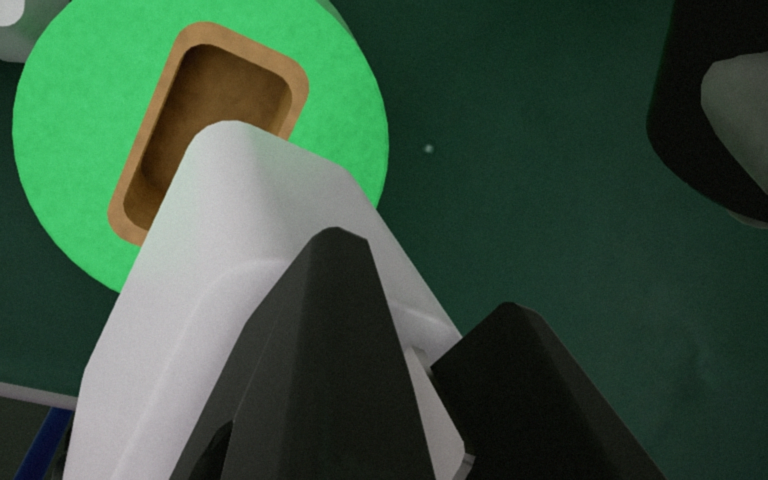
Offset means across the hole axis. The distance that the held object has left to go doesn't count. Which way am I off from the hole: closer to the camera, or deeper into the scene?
Closer to the camera.
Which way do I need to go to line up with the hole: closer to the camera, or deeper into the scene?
Deeper into the scene.
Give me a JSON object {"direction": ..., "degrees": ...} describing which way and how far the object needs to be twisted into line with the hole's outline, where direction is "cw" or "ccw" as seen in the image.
{"direction": "ccw", "degrees": 2}
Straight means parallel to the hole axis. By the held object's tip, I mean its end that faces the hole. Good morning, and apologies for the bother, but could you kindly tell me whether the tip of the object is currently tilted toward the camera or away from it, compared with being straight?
Away
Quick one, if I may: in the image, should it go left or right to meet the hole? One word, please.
left
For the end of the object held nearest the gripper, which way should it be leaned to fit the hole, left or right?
left
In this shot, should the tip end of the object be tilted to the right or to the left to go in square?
It should be tilted to the right.
